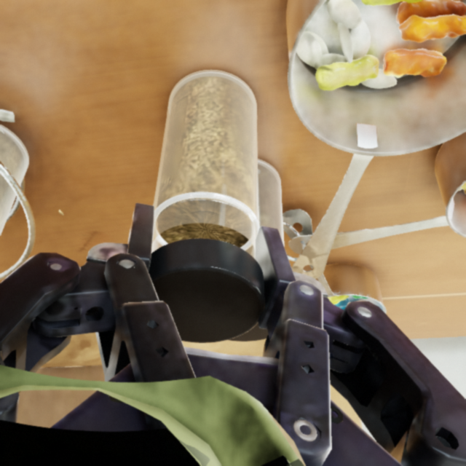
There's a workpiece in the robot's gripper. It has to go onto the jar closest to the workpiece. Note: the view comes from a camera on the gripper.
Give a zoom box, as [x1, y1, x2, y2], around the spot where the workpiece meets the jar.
[110, 130, 340, 360]
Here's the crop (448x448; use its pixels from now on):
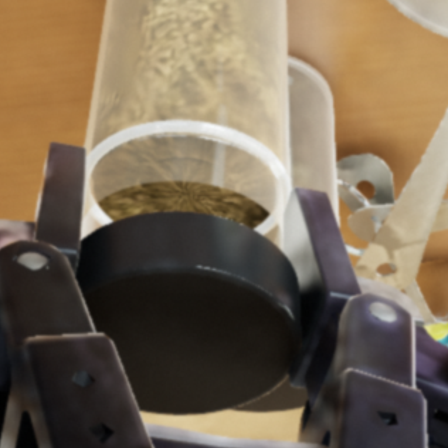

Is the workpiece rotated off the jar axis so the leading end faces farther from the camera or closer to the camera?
farther

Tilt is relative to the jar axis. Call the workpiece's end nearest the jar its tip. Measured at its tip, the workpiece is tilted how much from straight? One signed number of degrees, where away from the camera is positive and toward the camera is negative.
+8°

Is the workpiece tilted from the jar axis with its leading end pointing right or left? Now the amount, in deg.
left, 1°

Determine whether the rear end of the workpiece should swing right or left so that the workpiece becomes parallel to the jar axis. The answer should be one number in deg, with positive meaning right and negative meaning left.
-1

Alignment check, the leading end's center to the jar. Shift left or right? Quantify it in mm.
left, 0.1 mm

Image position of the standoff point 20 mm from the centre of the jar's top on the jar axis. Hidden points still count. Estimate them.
x=179, y=283

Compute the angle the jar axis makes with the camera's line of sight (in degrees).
54°

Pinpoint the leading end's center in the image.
x=179, y=293

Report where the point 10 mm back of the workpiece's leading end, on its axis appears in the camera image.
x=176, y=337

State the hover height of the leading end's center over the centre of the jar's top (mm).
23.3 mm

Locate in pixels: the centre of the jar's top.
x=184, y=199

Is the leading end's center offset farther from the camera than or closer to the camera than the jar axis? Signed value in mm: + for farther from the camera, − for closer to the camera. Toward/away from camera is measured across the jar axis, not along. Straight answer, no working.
-2.0

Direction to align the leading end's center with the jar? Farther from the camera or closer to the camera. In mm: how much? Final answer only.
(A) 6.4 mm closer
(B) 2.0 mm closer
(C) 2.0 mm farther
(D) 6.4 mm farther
C

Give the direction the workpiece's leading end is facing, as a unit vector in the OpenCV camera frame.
[0.00, -0.71, 0.70]

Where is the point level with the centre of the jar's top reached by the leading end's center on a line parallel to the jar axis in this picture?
x=185, y=193
